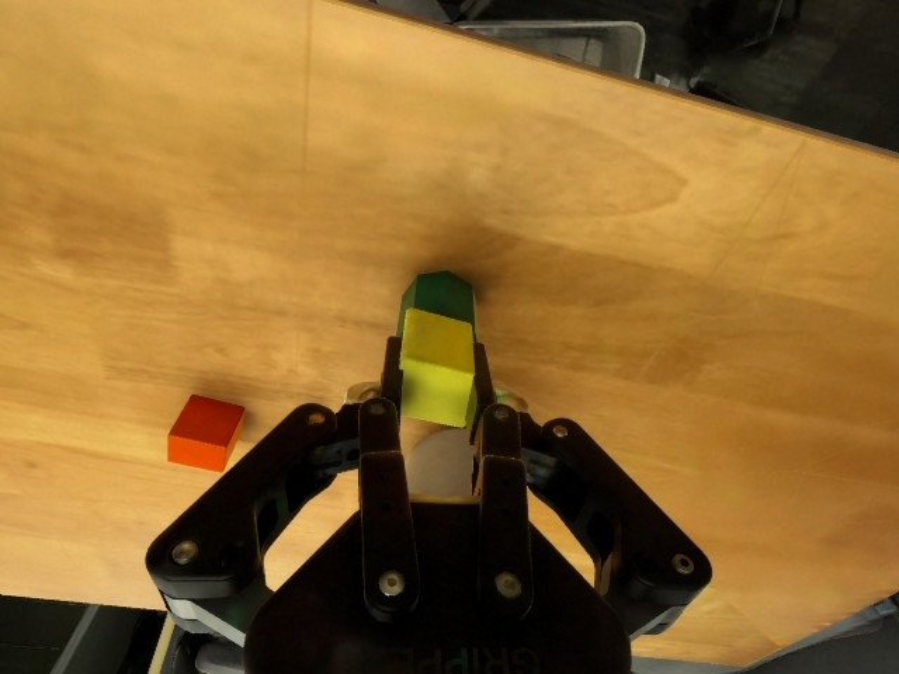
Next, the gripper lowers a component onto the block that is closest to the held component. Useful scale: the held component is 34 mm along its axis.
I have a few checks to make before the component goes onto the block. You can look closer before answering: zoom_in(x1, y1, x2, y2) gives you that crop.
zoom_in(330, 230, 530, 430)
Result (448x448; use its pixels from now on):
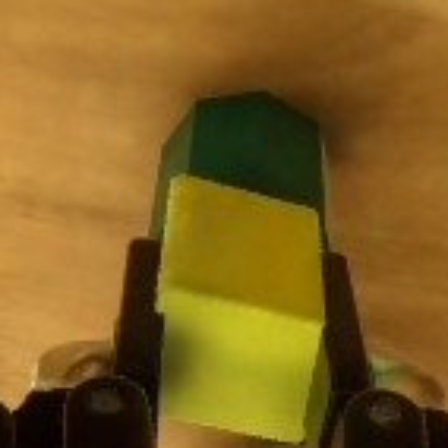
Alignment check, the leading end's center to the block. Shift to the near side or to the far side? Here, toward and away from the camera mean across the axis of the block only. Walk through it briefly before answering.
Leading end at [239, 250], block at [242, 266]
Gap along the axis ≈ 8.8 mm
Pushed straight on, it lands at [240, 221]
Its miss has a component of 44.3 px to the near side
Scale that way ≈ 3.77 px/mm
Offset = 44.3 / 3.77 = 11.8 mm
So: far side
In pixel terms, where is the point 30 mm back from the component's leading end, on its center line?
[237, 355]
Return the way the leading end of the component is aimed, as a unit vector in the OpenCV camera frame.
[-0.01, -0.59, 0.81]
